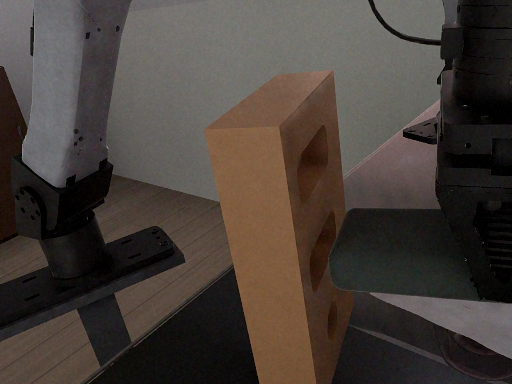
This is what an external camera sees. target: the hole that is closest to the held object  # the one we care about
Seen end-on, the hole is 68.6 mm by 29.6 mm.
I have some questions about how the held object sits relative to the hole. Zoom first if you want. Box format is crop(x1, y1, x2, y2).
crop(212, 84, 512, 384)
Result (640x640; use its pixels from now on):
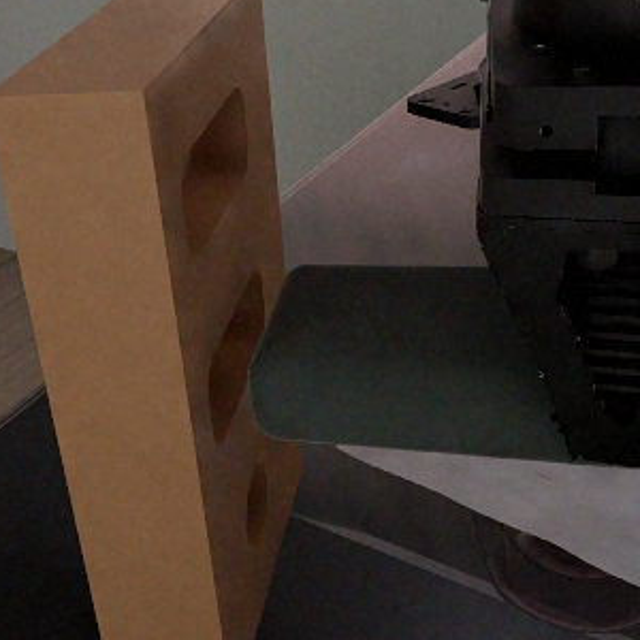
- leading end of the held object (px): x=267, y=344
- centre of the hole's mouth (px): x=239, y=350
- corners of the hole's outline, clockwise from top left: x=259, y=257, x=266, y=331, x=216, y=458, x=205, y=373
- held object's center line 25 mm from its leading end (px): x=351, y=348
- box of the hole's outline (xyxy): [205, 257, 266, 458]
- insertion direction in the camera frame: [-0.92, -0.02, 0.39]
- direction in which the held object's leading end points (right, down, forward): [-0.92, 0.00, 0.40]
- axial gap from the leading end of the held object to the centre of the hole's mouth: 0.0099 m
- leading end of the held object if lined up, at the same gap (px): x=270, y=352
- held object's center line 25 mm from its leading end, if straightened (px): x=351, y=350

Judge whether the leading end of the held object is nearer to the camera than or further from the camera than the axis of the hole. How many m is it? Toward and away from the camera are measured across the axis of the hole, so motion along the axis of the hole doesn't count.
Hard to tell from this view: somewhere between 0.0120 m nearer and 0.0010 m nearer. A closer look or another angle would help.

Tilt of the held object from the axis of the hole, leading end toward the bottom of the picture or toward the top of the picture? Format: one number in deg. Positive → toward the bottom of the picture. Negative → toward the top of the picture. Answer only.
1

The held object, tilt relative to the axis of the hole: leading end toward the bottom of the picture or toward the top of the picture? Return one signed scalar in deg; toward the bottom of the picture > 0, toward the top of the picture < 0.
1

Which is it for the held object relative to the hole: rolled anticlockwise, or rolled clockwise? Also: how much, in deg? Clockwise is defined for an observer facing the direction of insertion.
1 degree clockwise

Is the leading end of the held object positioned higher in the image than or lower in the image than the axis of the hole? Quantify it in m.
0.0023 m higher

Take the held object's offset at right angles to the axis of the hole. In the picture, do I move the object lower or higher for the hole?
Move it lower in the picture.

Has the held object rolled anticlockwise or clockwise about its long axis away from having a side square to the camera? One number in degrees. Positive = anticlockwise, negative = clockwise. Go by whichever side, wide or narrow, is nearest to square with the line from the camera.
33
